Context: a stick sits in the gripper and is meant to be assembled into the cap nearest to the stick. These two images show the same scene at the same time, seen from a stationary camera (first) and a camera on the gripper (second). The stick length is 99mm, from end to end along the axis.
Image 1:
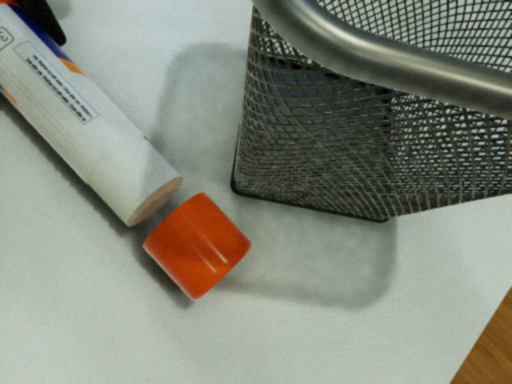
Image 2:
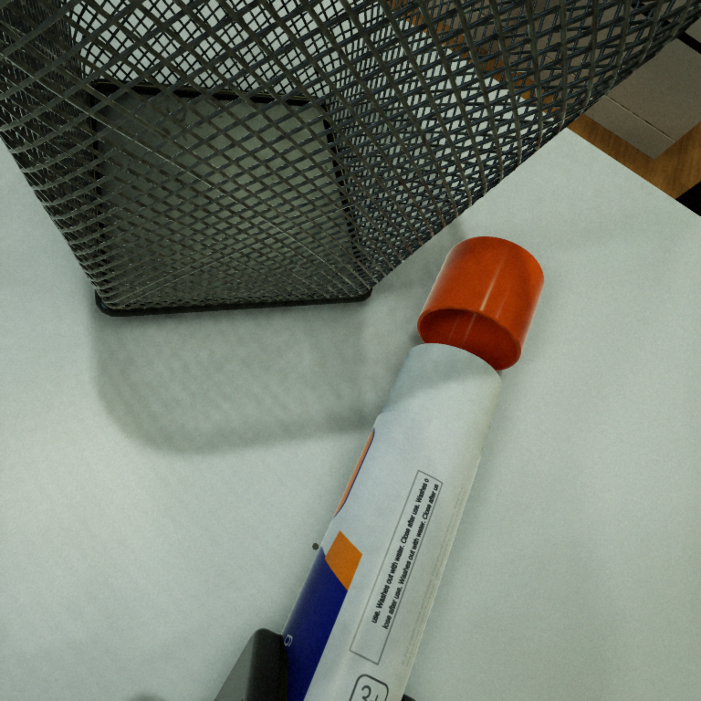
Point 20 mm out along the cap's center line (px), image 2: (440, 407)
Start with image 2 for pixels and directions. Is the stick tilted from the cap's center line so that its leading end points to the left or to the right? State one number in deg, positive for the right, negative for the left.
0
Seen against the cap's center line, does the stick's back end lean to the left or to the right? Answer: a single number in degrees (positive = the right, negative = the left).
0
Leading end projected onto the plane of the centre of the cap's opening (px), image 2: (464, 344)
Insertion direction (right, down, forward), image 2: [0.41, -0.80, 0.45]
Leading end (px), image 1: (155, 201)
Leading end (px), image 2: (452, 373)
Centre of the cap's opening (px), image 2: (466, 341)
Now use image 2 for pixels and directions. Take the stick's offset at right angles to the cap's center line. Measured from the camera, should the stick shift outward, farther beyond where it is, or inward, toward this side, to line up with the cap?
Inward
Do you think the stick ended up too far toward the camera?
No
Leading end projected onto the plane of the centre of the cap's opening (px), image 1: (174, 221)
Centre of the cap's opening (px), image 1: (174, 219)
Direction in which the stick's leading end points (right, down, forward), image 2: [0.40, -0.80, 0.45]
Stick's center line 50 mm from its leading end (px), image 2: (377, 568)
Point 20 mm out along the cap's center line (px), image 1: (135, 177)
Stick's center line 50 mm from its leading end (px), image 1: (60, 100)
